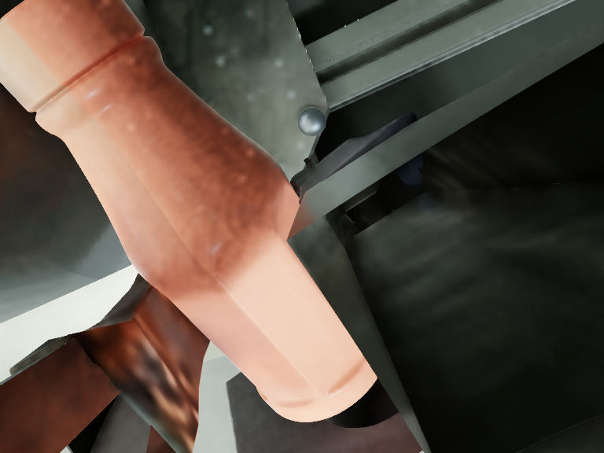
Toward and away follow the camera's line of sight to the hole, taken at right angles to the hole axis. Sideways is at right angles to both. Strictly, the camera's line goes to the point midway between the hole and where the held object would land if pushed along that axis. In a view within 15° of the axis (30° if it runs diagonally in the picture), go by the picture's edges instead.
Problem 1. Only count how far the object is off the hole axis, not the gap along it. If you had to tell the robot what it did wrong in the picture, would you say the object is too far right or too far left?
I'd say it's too far left.
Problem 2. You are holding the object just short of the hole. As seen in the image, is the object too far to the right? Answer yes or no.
No
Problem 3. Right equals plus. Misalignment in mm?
-5.8 mm
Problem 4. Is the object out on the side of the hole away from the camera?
No
